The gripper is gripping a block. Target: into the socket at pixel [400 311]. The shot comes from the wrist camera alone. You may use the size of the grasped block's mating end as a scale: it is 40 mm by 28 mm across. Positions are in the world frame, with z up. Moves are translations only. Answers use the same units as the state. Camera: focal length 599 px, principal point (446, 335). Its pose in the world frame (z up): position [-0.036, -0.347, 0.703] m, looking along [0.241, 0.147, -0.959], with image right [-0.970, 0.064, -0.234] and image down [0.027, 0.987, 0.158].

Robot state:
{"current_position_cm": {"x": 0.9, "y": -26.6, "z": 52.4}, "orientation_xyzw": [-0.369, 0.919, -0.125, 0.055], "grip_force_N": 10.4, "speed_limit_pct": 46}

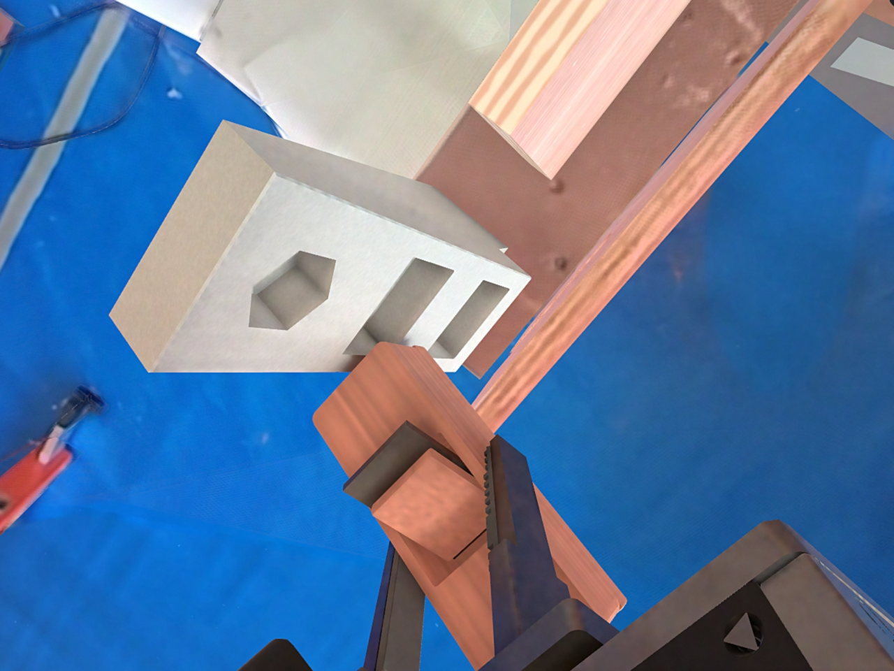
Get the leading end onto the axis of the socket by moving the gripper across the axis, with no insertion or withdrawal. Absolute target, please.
{"x": -0.9, "y": -28.9, "z": 52.9}

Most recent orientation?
[-0.369, 0.919, -0.125, 0.055]
